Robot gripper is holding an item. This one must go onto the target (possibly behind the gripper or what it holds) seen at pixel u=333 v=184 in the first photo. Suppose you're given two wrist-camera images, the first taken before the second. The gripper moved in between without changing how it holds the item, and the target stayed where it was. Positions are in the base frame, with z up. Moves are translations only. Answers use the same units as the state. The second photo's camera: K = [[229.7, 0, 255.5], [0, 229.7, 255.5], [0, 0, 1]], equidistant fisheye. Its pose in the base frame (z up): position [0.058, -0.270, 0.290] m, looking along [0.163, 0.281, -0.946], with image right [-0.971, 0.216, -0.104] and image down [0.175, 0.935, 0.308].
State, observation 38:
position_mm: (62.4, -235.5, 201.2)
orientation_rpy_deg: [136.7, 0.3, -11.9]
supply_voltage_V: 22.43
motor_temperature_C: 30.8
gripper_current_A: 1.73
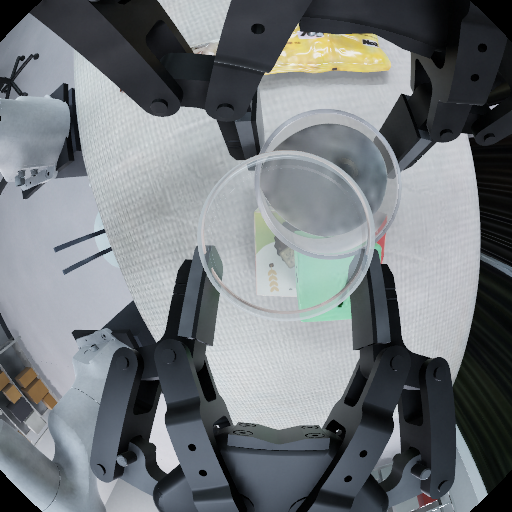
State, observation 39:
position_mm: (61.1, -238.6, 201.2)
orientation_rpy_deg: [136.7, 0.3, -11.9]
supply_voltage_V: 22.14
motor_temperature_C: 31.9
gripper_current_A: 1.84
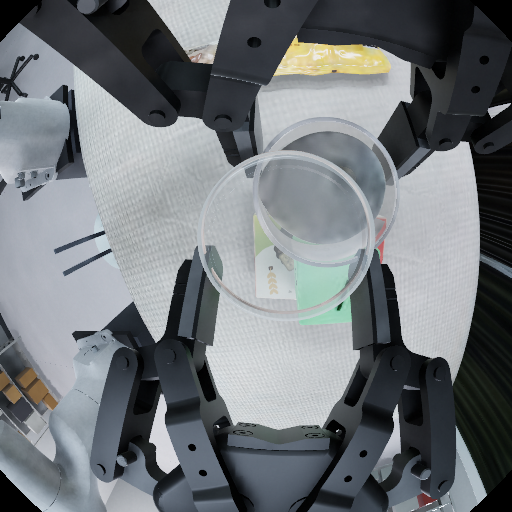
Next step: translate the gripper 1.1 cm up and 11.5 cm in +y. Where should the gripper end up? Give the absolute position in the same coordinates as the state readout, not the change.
(61.1, -123.6, 212.2)
